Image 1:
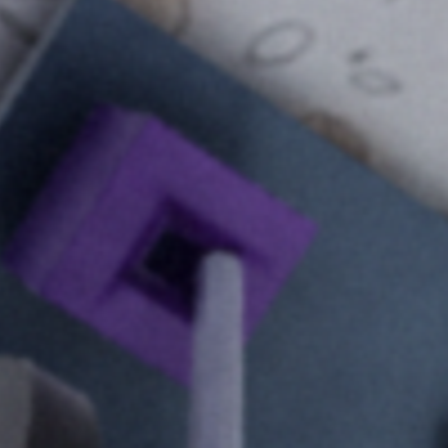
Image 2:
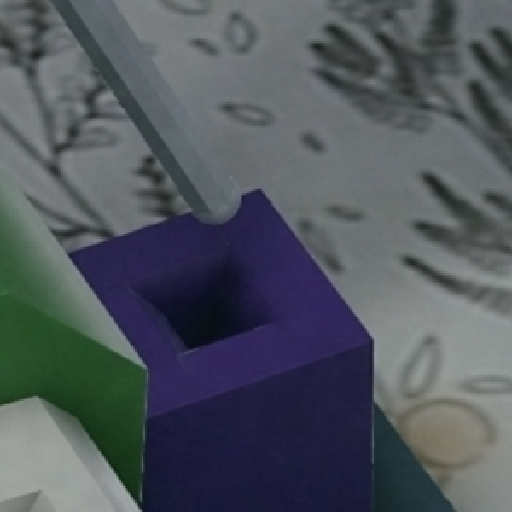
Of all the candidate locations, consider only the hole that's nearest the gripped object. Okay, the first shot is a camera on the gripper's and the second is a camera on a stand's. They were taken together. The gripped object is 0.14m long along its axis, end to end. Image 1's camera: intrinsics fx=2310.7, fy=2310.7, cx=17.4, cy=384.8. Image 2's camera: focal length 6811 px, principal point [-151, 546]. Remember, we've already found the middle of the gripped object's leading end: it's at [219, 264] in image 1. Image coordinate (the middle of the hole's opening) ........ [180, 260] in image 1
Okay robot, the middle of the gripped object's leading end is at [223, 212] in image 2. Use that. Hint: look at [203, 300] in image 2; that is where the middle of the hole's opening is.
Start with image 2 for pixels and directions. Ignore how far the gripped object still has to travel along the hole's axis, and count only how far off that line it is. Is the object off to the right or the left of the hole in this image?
The right

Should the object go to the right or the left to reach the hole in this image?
The left

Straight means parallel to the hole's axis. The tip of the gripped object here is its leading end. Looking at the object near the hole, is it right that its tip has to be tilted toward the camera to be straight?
Yes

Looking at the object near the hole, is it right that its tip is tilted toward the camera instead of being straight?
No

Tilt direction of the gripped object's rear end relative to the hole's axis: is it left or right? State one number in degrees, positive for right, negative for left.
-22
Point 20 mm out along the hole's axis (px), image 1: [218, 279]
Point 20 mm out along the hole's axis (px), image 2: [201, 153]
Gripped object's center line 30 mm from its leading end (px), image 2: [107, 39]
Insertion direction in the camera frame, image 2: [0.04, 0.71, 0.70]
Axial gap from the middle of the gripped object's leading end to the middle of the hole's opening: 12.3 mm
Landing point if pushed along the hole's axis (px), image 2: [224, 302]
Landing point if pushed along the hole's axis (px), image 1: [196, 253]
